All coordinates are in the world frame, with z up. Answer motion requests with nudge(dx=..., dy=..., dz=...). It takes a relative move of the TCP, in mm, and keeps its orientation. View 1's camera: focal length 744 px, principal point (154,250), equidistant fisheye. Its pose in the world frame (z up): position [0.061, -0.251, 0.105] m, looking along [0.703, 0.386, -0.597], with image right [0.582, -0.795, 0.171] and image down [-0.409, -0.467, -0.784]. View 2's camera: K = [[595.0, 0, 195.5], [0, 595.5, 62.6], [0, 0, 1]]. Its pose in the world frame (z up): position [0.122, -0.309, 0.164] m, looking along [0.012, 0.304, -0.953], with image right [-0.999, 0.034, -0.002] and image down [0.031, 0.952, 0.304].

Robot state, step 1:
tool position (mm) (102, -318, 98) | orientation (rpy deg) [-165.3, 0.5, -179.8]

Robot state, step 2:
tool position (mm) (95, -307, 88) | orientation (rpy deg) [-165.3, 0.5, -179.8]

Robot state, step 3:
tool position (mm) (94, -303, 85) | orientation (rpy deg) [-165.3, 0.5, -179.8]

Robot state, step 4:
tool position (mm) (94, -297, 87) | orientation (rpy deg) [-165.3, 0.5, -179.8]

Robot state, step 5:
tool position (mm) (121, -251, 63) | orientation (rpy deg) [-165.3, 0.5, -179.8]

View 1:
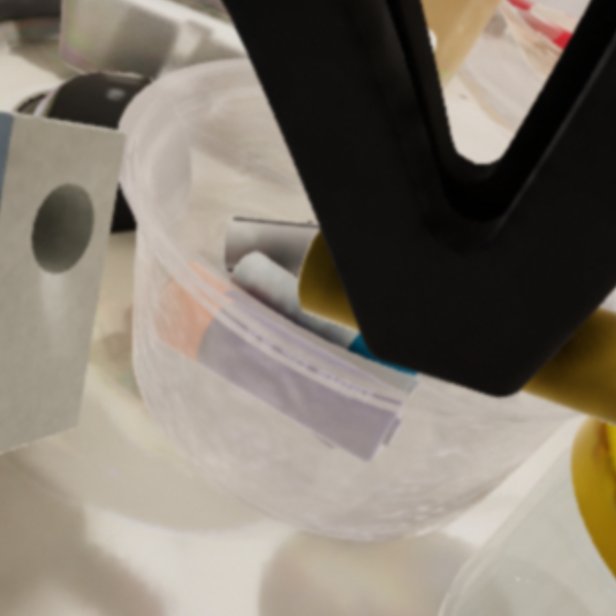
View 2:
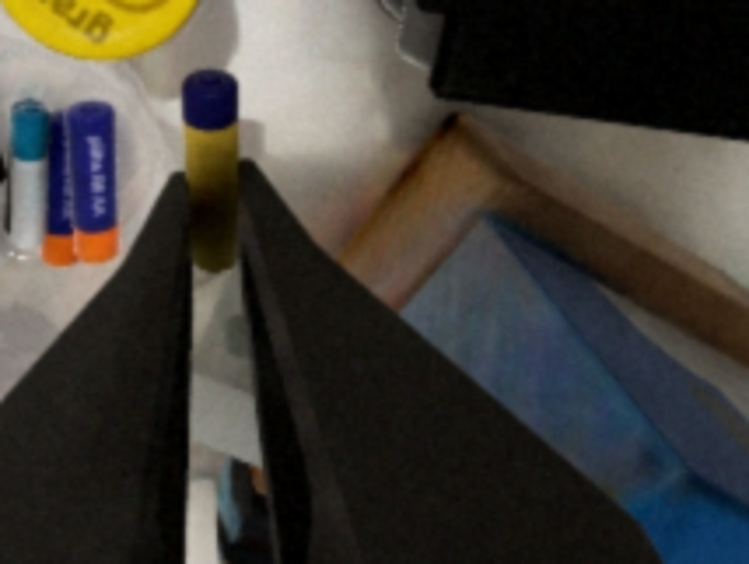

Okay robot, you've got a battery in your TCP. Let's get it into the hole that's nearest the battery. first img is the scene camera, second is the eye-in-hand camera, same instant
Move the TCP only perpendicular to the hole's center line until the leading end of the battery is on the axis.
nudge(dx=-6, dy=0, dz=0)
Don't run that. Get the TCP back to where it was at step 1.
nudge(dx=-19, dy=-67, dz=35)
